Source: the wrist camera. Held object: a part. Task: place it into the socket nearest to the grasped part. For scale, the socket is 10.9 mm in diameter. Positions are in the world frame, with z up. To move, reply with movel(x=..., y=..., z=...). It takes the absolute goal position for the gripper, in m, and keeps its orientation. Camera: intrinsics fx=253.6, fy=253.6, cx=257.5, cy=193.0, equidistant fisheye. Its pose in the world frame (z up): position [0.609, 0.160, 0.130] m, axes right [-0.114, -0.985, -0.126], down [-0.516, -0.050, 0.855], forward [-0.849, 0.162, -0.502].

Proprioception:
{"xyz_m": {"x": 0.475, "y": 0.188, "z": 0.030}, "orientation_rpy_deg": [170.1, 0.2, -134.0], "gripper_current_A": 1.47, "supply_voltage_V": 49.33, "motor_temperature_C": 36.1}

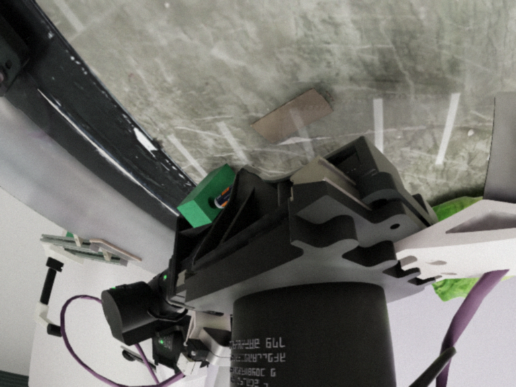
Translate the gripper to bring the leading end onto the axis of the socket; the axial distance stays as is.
movel(x=0.478, y=0.190, z=0.031)
